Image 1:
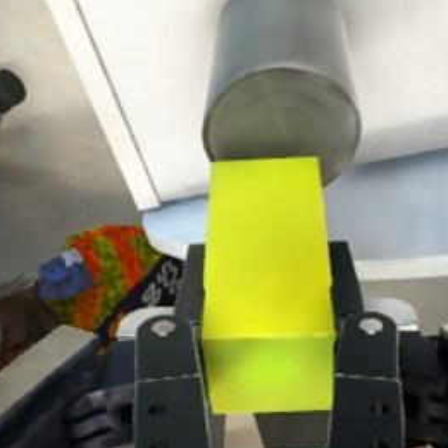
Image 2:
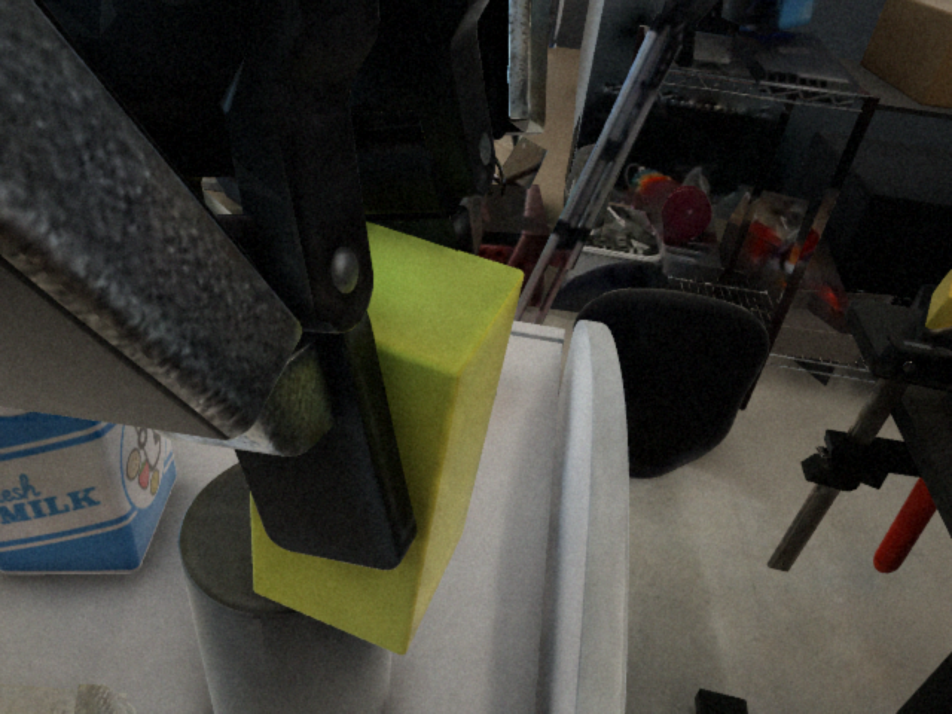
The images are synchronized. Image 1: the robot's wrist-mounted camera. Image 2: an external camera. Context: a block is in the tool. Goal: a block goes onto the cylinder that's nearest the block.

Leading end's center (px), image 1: [267, 197]
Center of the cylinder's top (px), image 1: [281, 135]
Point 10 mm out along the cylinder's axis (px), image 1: [281, 156]
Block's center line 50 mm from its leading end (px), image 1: [270, 338]
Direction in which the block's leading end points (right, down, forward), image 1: [-0.01, -0.66, 0.75]
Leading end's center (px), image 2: [365, 561]
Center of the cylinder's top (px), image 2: [290, 520]
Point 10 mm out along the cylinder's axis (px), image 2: [287, 485]
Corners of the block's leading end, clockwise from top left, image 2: [334, 482], [463, 532], [404, 659], [251, 593]
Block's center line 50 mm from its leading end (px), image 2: [389, 346]
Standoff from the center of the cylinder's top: 2.8 mm
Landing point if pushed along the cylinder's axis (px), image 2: [365, 570]
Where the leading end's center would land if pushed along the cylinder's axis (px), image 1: [267, 191]

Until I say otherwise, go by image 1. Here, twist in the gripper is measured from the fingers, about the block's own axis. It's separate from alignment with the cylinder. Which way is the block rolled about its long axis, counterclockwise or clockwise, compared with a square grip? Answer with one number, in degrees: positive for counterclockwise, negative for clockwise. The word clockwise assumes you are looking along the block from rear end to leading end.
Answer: 1

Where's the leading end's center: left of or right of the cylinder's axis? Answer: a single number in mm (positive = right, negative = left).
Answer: -4.0

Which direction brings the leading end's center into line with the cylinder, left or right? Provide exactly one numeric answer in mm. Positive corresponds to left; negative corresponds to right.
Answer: -4.0

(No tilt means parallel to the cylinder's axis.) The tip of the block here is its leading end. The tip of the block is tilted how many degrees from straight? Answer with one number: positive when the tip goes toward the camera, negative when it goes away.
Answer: +3°

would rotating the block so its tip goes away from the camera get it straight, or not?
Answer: yes

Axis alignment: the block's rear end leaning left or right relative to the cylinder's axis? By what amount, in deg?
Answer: Right, 1 degree

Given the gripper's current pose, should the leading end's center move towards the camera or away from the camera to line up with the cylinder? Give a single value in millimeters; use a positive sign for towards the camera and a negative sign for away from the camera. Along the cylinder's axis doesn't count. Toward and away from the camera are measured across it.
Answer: 19.3

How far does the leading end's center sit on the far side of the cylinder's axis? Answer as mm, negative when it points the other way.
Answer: 19.3

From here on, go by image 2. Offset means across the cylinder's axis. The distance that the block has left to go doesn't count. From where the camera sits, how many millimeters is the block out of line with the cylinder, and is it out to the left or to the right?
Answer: 13.9 mm, to the right

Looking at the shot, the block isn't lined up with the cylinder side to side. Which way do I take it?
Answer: Left
